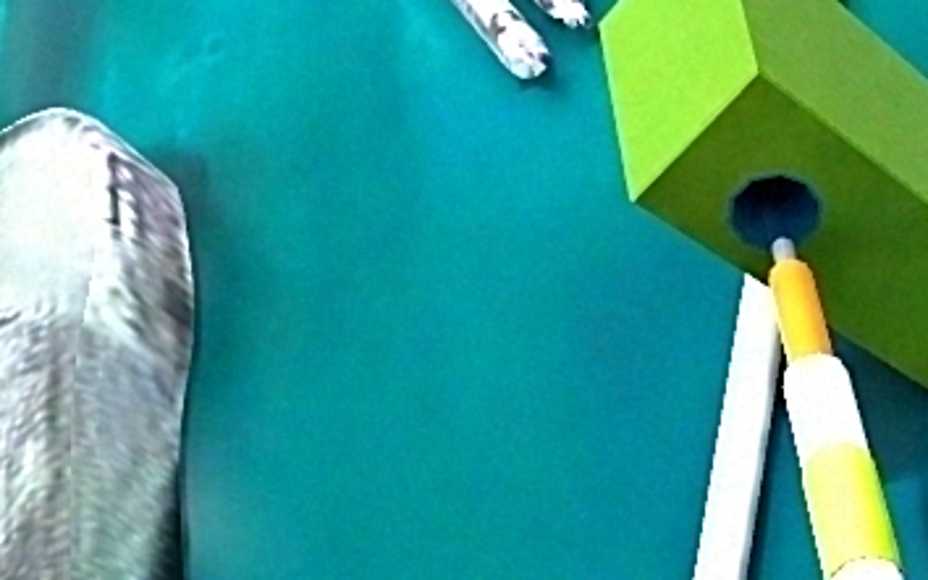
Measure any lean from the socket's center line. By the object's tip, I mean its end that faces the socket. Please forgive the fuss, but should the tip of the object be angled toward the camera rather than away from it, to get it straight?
Yes
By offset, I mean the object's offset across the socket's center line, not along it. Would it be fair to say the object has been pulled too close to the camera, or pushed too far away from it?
pushed
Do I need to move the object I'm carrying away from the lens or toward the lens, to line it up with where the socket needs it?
I need to move it toward the lens.
